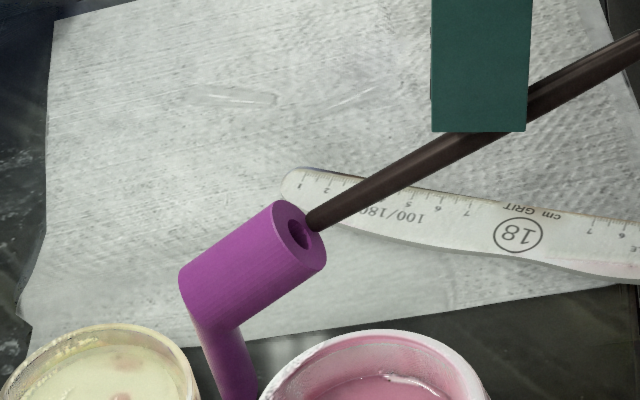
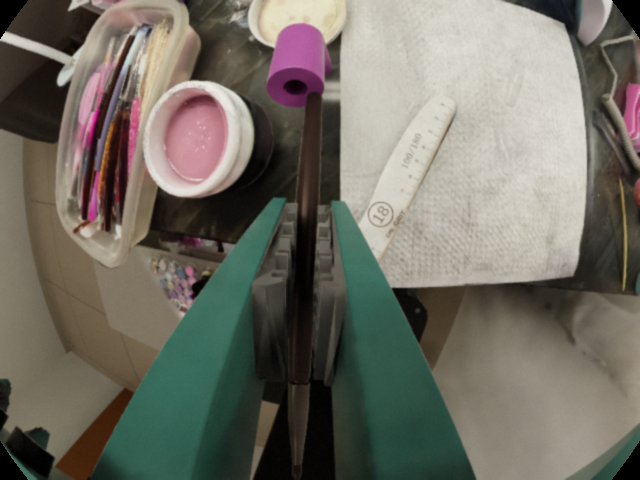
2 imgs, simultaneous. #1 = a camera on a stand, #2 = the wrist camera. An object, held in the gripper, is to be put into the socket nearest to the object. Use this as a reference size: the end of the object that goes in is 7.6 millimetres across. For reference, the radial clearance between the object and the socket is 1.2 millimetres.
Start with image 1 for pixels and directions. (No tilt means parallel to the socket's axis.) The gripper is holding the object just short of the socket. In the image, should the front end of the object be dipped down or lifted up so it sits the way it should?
down
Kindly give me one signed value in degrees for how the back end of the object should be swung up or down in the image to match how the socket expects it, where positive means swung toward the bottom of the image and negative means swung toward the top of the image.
-5.7°
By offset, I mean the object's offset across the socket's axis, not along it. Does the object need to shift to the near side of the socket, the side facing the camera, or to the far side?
near
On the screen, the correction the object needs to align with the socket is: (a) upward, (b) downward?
(b) downward
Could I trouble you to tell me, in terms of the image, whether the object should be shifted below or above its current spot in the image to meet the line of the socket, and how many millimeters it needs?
Below, 0.8 mm
